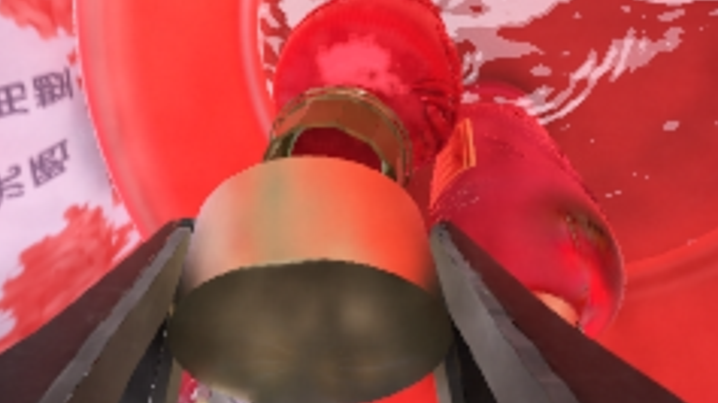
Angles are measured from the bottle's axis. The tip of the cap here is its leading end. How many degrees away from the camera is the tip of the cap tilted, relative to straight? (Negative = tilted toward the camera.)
-9.4°

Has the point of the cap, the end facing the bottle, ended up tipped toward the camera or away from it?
Toward the camera

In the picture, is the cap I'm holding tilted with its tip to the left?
Yes

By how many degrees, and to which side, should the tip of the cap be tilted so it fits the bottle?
17.1° to the right

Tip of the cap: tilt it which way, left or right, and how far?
17.1° to the right

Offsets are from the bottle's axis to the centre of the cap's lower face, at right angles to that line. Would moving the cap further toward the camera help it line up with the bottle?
No

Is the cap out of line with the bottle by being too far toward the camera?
Yes
